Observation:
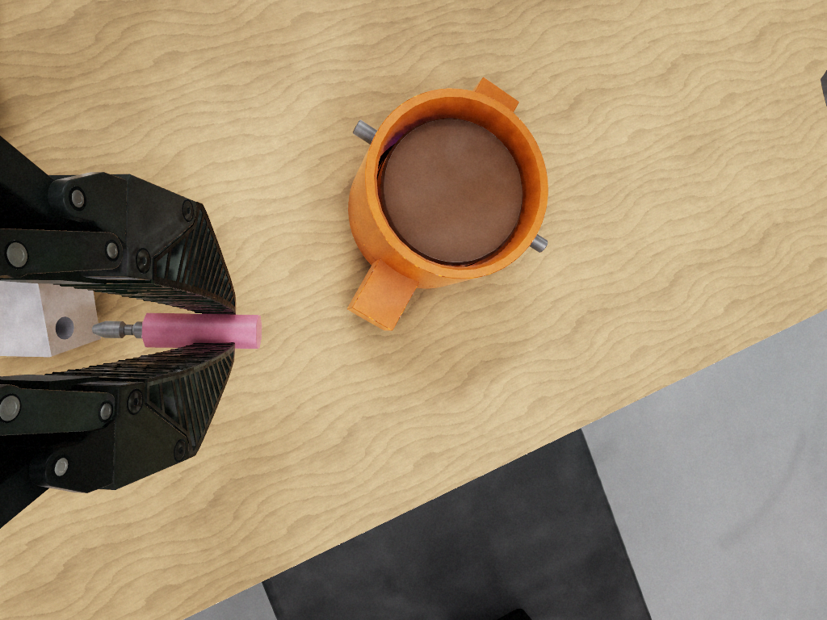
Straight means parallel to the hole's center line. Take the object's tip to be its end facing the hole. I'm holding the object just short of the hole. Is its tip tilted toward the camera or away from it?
Toward the camera.
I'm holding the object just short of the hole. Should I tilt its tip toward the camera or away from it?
Away from the camera.
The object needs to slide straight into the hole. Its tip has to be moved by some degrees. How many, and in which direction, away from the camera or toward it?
18 degrees, away from the camera.
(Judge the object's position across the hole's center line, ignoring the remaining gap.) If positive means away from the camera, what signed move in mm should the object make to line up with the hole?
+4 mm
